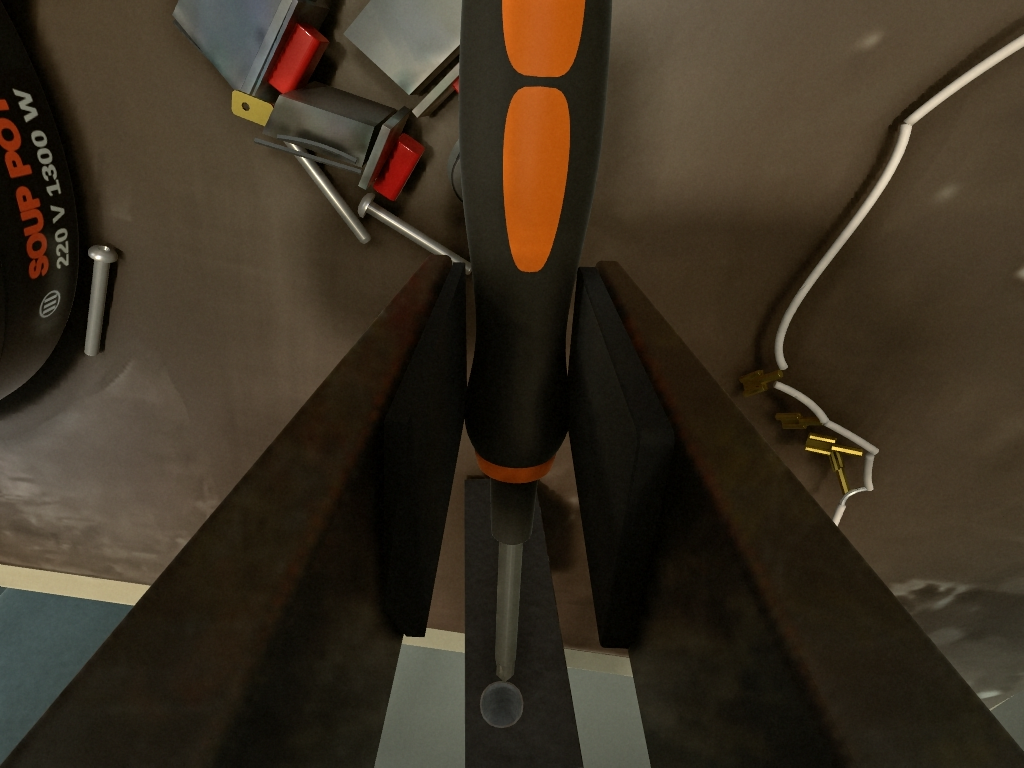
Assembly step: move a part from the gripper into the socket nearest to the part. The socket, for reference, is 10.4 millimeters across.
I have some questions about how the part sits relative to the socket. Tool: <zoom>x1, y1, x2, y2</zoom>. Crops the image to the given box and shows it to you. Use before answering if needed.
<zoom>410, 590, 580, 760</zoom>
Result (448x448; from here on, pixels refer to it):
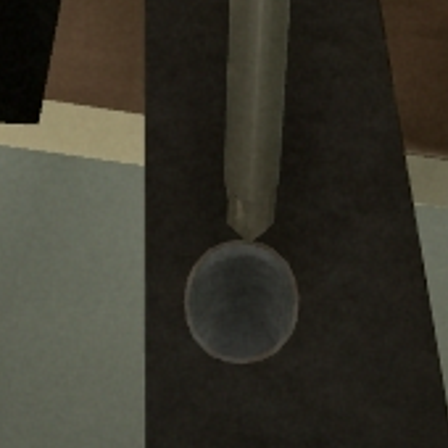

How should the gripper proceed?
Tilt the part's rear end 9° to the near side, pivoting on its leading end. Then guide it straight in.
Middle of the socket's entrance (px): [241, 299]
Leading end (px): [248, 237]
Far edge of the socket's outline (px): [244, 243]
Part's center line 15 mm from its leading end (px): [254, 124]
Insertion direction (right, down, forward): [-0.03, 0.83, 0.55]
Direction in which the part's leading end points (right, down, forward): [-0.04, 0.91, 0.42]
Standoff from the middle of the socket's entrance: 12.3 mm
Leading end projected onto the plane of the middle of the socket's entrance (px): [245, 301]
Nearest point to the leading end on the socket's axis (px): [244, 235]
